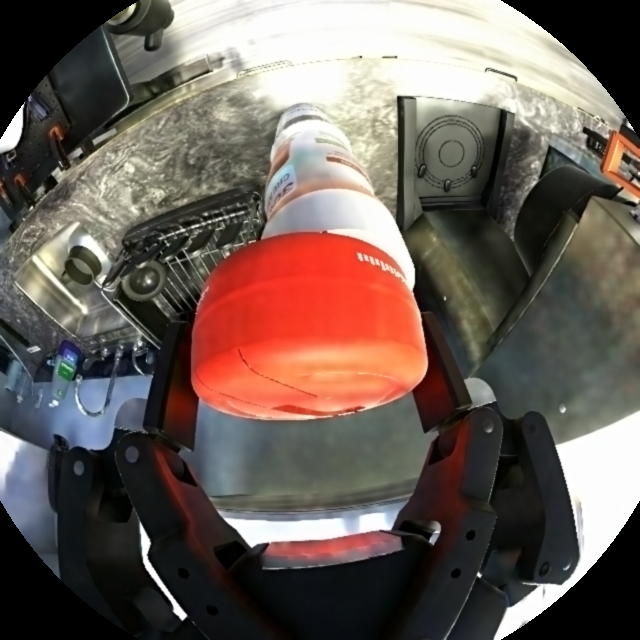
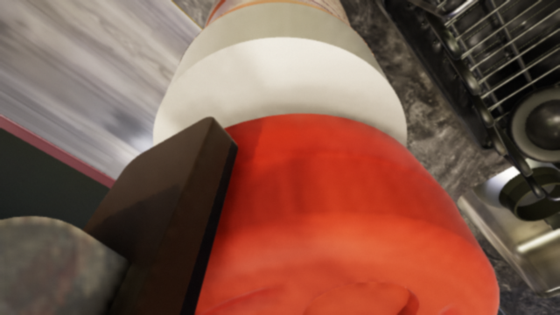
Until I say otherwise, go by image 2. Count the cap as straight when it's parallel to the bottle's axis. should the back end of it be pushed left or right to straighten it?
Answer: left

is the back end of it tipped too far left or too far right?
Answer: right

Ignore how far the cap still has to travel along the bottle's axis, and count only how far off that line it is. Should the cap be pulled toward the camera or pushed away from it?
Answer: pulled

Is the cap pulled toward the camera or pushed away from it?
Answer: pushed

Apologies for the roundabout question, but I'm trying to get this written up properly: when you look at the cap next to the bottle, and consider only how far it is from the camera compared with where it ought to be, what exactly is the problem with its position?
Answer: It's too far from the camera

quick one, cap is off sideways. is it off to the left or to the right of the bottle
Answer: to the right

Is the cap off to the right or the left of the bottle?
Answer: It's off to the right.

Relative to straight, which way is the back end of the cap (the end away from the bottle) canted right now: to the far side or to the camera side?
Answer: Camera side

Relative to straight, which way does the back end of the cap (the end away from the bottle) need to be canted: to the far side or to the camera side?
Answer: Far side

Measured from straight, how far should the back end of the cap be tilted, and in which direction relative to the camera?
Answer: 2°, away from the camera
